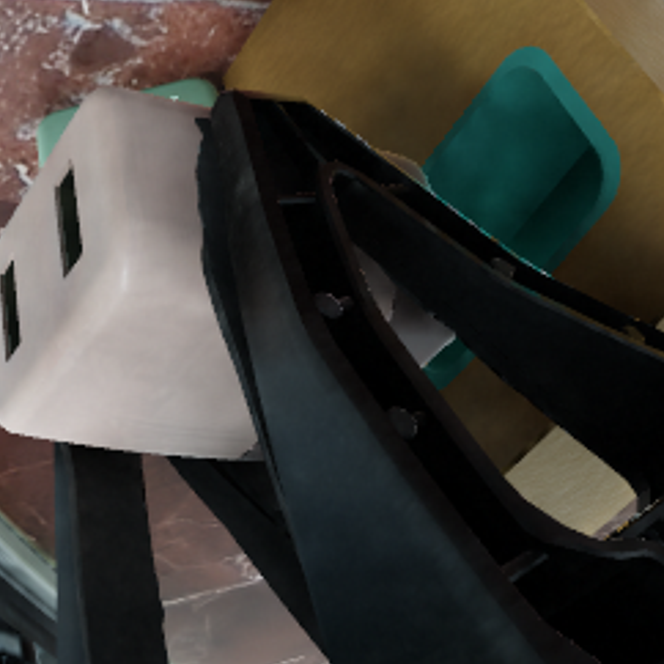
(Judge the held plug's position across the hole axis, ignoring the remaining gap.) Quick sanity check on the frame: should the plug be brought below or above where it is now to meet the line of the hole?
Above
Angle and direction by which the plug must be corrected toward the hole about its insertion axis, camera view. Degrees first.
7° counterclockwise
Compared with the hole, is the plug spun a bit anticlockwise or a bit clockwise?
clockwise
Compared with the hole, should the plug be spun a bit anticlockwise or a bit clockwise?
anticlockwise
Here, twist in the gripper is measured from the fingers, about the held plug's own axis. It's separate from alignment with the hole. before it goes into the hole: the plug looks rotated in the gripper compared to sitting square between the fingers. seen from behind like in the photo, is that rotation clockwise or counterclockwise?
clockwise
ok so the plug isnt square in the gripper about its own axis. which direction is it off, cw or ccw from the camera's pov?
cw
